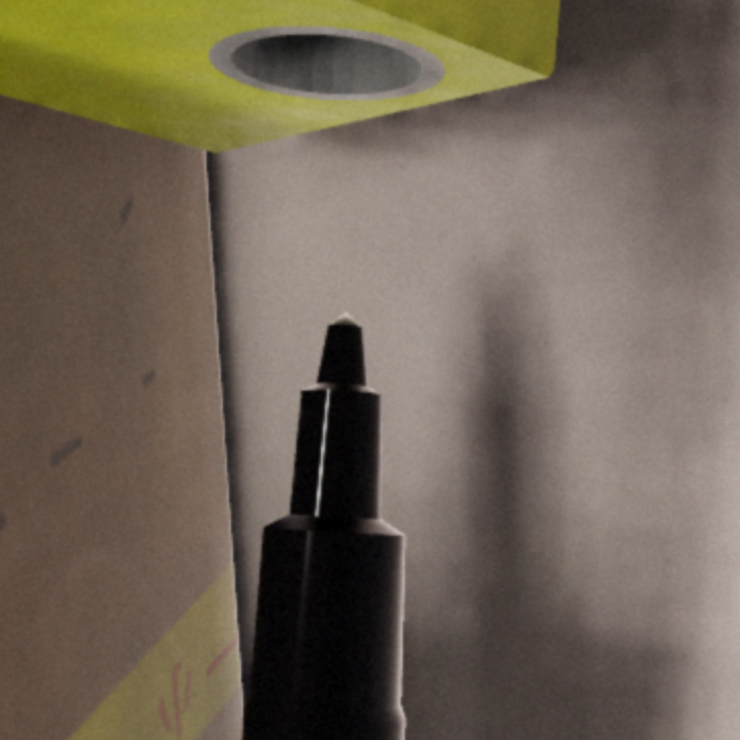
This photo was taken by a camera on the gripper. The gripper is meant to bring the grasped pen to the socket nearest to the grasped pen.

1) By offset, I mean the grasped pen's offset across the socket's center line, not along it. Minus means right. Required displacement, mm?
2.3 mm
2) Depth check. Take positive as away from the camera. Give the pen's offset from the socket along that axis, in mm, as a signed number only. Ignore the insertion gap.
+3.3
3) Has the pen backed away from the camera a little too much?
Yes
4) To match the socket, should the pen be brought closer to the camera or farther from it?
Closer
